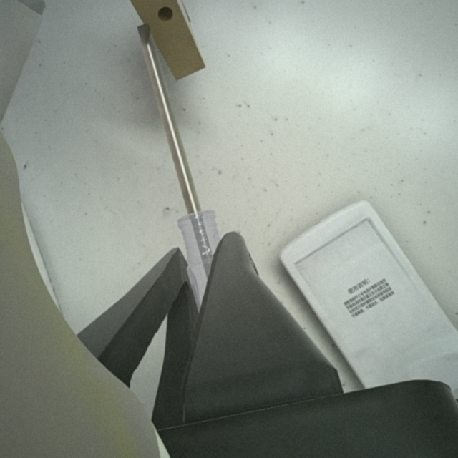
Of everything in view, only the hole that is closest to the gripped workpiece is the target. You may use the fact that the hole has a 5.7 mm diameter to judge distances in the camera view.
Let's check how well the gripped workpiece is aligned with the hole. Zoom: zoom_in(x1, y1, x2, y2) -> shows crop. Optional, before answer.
zoom_in(60, 0, 200, 140)
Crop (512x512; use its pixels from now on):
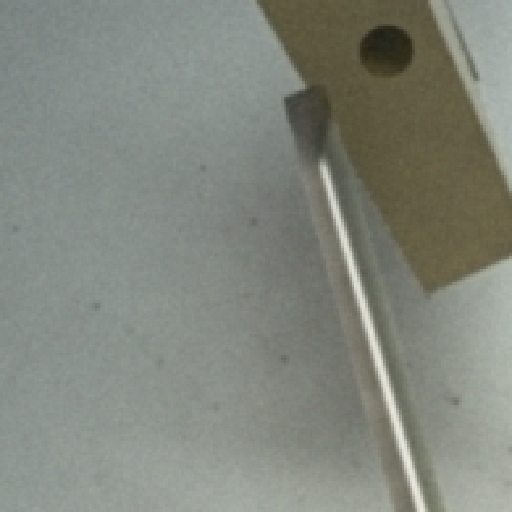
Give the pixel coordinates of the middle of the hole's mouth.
(386, 51)
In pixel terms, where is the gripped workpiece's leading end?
(303, 91)
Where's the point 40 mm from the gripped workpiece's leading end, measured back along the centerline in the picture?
(409, 474)
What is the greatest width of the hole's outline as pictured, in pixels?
56 px
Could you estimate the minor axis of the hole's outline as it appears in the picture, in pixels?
52 px
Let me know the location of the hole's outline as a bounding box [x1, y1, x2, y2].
[358, 24, 413, 78]
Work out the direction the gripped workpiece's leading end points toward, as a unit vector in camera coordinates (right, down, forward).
[-0.27, -0.96, 0.08]
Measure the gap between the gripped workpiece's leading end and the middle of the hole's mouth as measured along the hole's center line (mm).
6 mm
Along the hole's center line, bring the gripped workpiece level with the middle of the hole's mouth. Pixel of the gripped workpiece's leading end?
(290, 49)
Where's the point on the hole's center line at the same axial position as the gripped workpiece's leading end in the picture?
(400, 93)
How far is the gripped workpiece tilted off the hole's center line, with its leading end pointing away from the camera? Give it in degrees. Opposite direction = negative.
-15
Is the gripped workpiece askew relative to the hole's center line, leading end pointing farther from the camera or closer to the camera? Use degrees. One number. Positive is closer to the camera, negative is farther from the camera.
15
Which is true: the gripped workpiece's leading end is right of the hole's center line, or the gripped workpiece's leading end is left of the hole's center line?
left
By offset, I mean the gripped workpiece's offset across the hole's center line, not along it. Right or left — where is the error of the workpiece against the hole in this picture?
Left
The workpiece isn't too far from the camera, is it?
No, it isn't.
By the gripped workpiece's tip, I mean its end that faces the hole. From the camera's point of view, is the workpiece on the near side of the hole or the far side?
The near side.
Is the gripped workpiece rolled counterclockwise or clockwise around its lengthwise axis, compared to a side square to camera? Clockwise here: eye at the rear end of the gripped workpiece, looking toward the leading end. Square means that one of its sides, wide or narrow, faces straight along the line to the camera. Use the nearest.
counterclockwise
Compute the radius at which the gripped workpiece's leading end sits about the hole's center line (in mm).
10 mm
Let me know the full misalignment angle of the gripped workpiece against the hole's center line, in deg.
15°
